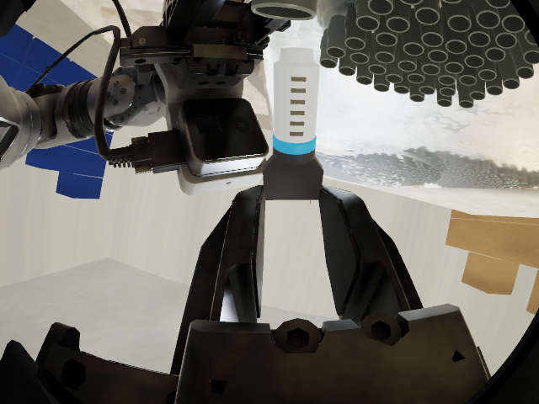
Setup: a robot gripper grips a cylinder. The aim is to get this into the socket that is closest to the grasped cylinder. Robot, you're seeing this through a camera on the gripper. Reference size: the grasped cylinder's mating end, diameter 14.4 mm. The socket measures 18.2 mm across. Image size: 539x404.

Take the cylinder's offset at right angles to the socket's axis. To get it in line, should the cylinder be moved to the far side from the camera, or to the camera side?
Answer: To the far side from the camera, 3.8 mm.

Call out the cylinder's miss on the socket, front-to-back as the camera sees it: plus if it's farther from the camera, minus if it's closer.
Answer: -3.8 mm

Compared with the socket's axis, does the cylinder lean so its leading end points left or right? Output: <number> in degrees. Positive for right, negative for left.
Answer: -5.5

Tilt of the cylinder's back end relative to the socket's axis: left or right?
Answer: Right

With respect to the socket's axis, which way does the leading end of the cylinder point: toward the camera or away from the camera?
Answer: Toward

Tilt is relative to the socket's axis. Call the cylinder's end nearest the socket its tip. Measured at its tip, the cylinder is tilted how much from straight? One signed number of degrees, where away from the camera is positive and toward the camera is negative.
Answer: -9.4°

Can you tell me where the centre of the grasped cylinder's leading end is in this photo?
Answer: (297, 48)

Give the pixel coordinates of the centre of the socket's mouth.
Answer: (283, 13)

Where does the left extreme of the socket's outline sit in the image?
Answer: (254, 11)

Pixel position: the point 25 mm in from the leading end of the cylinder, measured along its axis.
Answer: (295, 121)

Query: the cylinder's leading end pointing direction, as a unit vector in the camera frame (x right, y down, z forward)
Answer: [-0.01, -0.78, -0.63]

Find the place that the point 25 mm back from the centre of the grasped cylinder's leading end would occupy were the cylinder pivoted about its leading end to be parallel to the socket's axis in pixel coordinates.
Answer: (288, 124)

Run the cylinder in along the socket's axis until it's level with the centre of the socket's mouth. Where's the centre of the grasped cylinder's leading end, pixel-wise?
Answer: (301, 13)
